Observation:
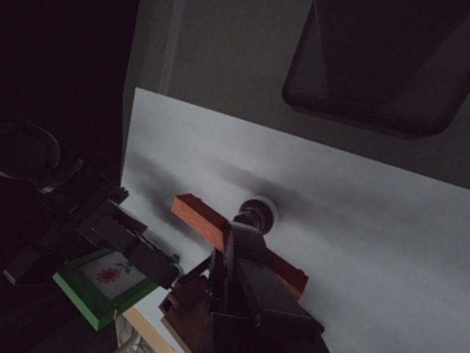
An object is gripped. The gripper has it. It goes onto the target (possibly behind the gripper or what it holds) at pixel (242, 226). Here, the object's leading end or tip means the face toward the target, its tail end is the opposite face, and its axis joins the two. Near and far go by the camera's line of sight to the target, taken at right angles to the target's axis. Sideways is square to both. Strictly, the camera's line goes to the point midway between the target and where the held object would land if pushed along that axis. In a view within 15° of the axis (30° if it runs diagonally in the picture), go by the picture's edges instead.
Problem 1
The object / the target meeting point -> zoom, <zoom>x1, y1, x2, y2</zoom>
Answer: <zoom>140, 120, 330, 310</zoom>
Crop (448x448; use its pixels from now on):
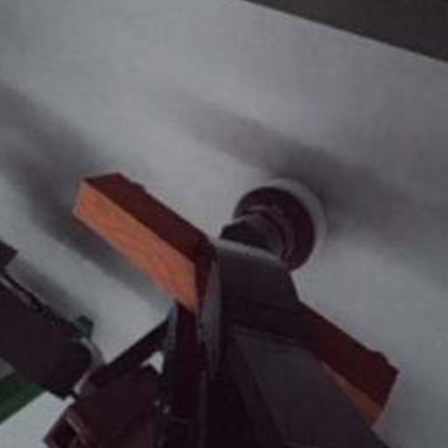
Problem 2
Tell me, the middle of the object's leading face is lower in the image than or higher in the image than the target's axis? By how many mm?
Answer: lower, 4.0 mm
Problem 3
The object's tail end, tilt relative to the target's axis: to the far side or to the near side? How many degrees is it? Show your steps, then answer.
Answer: If it were straight, the object would be seen about 33° from end-on
It's seen about 36° from end-on
Its tail end leans 36 - 33 = 3° to the far side, so its leading end points to the near side
So: far side, 3°
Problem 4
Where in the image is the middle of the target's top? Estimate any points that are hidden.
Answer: [242, 251]
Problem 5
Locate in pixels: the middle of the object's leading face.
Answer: [244, 260]
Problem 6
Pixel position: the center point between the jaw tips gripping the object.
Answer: [214, 274]
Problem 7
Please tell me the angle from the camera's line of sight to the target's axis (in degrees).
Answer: 32°
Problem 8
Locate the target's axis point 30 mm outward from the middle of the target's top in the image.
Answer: [213, 273]
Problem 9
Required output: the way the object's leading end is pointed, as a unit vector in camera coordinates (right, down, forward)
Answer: [0.54, -0.07, 0.84]
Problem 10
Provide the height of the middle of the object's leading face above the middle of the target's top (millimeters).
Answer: 6.1 mm
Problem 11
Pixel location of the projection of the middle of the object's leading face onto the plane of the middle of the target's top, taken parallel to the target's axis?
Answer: [250, 256]
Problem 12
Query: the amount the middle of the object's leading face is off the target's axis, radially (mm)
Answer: 4.5 mm
